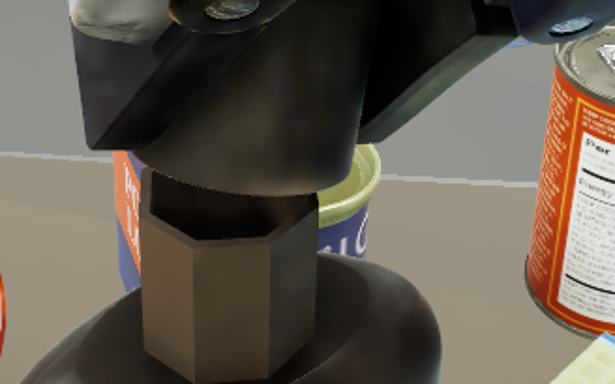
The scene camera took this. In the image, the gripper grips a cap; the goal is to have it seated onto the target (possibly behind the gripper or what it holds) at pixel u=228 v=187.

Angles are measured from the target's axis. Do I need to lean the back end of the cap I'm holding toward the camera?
Yes.
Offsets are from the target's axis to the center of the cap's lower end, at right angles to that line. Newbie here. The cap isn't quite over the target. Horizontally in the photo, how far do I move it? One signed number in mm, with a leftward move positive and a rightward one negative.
+1.6 mm
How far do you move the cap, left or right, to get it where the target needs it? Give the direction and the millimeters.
1.6 mm left
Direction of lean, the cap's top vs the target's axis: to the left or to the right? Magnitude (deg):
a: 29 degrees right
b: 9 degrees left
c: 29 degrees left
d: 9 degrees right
d
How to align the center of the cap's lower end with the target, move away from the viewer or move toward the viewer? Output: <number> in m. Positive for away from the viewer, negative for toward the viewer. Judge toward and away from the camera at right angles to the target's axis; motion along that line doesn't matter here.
-0.0007
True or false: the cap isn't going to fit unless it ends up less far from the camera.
True
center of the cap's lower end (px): (240, 153)
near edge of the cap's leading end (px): (247, 196)
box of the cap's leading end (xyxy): [126, 116, 350, 197]
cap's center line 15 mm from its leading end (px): (258, 45)
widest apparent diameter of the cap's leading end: 226 px
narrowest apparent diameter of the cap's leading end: 75 px
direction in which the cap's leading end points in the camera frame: [-0.18, 0.98, 0.12]
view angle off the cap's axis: 71 degrees
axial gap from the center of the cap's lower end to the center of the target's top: 0.0049 m
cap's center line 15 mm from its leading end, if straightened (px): (240, 57)
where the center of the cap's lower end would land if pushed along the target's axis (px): (240, 183)
